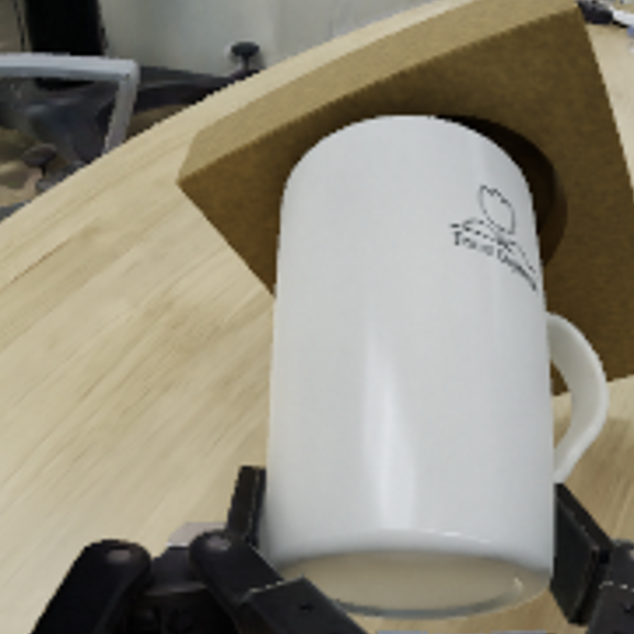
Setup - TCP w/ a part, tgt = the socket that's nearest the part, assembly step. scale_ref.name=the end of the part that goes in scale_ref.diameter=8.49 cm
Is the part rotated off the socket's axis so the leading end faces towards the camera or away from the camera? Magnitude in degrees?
5.6° towards

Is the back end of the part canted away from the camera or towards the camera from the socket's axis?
Away

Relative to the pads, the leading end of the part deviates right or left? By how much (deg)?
2.5° right

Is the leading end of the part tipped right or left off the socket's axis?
Right

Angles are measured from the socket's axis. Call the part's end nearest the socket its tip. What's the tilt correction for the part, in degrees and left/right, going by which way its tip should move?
2.3° left

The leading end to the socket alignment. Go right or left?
Right

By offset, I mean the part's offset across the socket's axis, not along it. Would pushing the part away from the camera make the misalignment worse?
No

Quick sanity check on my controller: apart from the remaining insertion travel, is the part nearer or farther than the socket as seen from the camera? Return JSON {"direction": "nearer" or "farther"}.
{"direction": "nearer"}

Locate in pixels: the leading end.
x=407, y=216

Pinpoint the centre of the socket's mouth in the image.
x=446, y=223

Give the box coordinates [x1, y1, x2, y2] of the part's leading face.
[283, 113, 530, 297]

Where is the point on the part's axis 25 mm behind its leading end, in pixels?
x=409, y=268

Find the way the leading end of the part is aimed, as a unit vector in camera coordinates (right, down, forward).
[0.08, -0.89, 0.45]

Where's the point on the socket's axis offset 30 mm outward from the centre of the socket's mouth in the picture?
x=455, y=277

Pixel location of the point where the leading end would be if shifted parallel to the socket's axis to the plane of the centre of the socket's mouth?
x=406, y=205

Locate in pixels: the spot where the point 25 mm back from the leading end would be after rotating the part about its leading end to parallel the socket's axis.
x=411, y=262
